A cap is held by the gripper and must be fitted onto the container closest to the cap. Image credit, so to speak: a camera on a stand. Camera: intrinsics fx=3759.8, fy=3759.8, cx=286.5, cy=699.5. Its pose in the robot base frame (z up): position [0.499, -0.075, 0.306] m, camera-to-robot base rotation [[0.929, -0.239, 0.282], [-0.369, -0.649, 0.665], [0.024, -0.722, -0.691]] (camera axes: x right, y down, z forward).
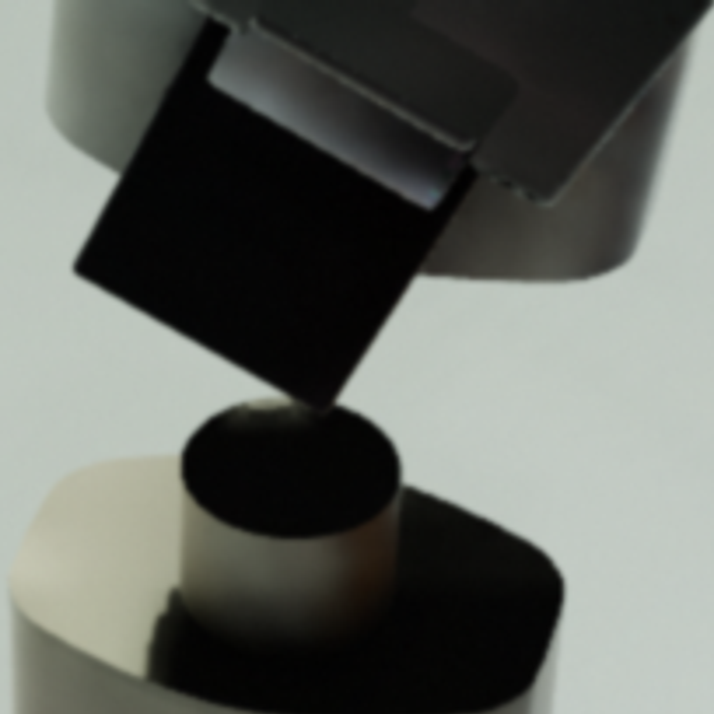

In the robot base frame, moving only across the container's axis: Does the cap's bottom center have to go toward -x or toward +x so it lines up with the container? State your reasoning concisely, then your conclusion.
Move to the right ≈ -4.1 mm, along [0.92, -0.40, 0.00]
Move further from the camera ≈ 3.2 mm, along [0.40, 0.92, 0.00]
x: -4.1 × 0.92 + 3.2 × 0.4 = -2.5 mm
=> -x

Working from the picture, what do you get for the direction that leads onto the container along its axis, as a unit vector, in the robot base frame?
[0.00, 0.00, -1.00]

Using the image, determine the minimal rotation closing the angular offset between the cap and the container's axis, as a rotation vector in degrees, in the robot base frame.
[-4, -5, 0]

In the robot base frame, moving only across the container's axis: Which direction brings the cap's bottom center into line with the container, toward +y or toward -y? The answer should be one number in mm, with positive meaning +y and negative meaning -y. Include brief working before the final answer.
Move to the right ≈ -4.1 mm, along [0.92, -0.40, 0.00]
Move further from the camera ≈ 3.2 mm, along [0.40, 0.92, 0.00]
y: -4.1 × -0.4 + 3.2 × 0.92 = 4.6 mm
=> 4.6

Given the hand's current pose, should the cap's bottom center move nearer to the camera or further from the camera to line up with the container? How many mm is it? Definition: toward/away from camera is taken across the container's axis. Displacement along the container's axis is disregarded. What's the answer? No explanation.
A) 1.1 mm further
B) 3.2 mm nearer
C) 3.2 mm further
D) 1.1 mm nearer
C

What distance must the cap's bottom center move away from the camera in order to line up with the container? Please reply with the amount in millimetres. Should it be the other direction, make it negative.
3.2

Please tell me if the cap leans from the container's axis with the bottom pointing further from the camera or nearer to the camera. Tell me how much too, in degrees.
further, 2 deg

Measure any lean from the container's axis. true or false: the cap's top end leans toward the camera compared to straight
true

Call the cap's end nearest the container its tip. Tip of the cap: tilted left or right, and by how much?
Left by 6°

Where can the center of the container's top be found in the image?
[290, 465]

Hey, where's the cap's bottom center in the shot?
[356, 129]

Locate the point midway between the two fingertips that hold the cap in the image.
[285, 181]

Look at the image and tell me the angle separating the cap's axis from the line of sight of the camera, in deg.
53 deg

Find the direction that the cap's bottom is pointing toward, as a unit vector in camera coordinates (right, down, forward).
[-0.12, 0.69, 0.71]

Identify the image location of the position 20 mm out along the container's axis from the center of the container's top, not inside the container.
[297, 268]

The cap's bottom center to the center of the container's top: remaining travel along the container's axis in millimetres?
35.3 mm

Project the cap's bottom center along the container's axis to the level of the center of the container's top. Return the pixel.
[340, 493]
